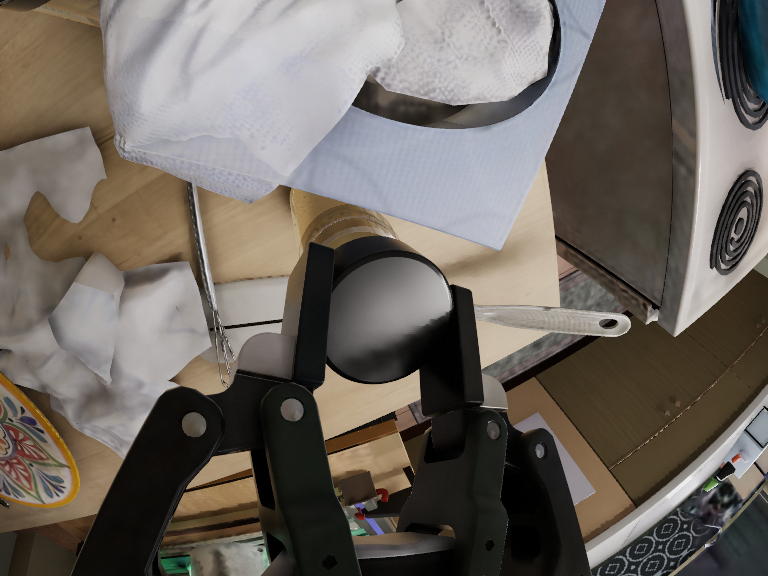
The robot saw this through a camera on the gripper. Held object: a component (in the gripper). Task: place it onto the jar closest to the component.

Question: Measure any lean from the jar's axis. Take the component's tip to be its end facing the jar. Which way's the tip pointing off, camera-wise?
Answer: Away from the camera.
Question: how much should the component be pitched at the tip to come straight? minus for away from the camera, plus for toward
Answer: +6°
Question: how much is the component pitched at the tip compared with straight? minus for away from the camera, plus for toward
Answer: -6°
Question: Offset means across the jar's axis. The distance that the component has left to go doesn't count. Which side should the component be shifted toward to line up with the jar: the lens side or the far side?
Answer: the far side
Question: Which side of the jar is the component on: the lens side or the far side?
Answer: the lens side
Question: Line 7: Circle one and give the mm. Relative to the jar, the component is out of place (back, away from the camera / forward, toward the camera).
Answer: Forward, toward the camera, 1.7 mm
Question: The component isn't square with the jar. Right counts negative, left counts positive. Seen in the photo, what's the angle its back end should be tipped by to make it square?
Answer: 7°
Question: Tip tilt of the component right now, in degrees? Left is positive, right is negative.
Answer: +7°
